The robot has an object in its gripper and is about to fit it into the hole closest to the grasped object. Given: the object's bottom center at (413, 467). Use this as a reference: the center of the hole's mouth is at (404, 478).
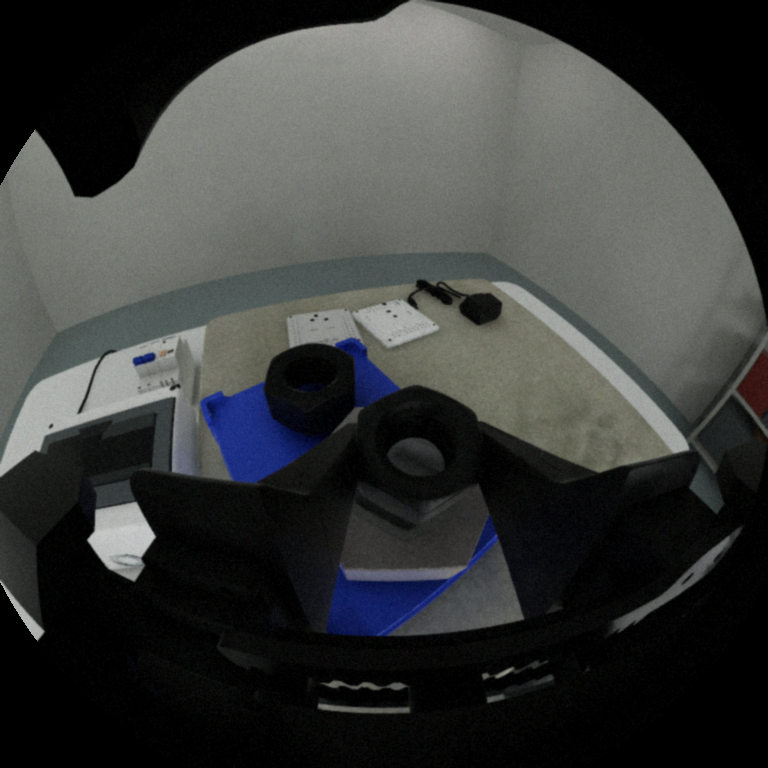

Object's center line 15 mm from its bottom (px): (417, 453)
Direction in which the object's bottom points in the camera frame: [0.00, 0.58, 0.81]
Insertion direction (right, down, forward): [-0.07, 0.71, 0.70]
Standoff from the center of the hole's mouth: 18.9 mm

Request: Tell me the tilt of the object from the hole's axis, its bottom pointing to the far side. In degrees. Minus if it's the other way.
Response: 11

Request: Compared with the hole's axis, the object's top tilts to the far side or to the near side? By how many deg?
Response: 11° to the near side

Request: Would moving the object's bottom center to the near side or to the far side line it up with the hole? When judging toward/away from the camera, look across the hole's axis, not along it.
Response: Far side
